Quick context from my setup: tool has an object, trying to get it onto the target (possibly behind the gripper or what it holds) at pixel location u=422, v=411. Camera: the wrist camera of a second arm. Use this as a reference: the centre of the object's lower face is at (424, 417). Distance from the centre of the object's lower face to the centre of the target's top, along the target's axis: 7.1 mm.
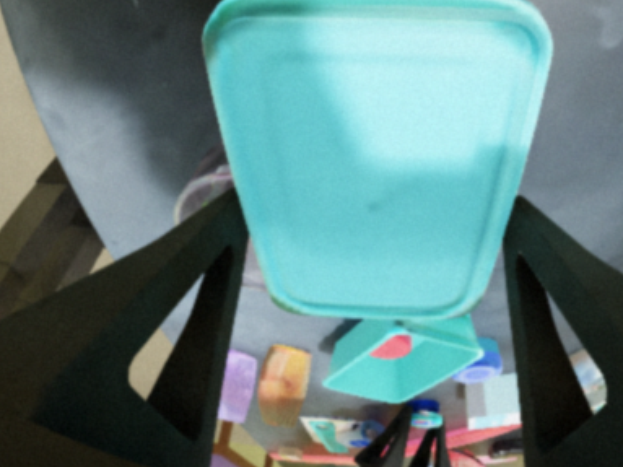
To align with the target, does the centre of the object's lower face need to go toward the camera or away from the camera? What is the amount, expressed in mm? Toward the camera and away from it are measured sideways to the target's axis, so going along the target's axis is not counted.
Can't tell exactly from this view: somewhere between 10.0 mm toward and 13.0 mm away. A closer look or another angle would help.

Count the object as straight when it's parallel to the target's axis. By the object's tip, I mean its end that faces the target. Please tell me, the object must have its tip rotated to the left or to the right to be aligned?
To the left.

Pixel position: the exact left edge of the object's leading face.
(405, 415)

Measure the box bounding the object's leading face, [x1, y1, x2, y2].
[406, 410, 442, 423]

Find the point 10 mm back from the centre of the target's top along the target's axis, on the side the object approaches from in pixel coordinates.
(422, 420)

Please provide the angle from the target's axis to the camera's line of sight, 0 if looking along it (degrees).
71°

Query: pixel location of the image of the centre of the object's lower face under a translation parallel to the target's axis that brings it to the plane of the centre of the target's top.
(424, 411)
